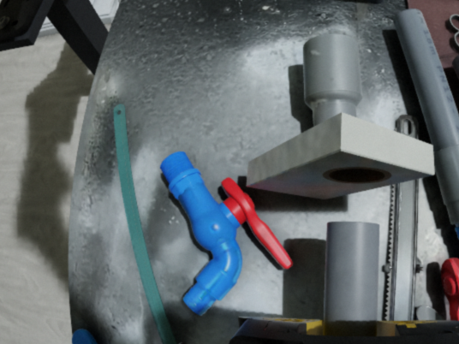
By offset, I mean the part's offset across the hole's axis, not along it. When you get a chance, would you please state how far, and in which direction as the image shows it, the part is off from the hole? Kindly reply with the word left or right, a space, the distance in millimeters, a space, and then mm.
left 2 mm
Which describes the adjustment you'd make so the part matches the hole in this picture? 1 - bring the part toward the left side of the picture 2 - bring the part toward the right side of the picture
2
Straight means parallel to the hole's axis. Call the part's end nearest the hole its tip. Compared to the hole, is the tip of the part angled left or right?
Right.
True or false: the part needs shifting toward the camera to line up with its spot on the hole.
True
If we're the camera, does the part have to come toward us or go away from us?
toward us
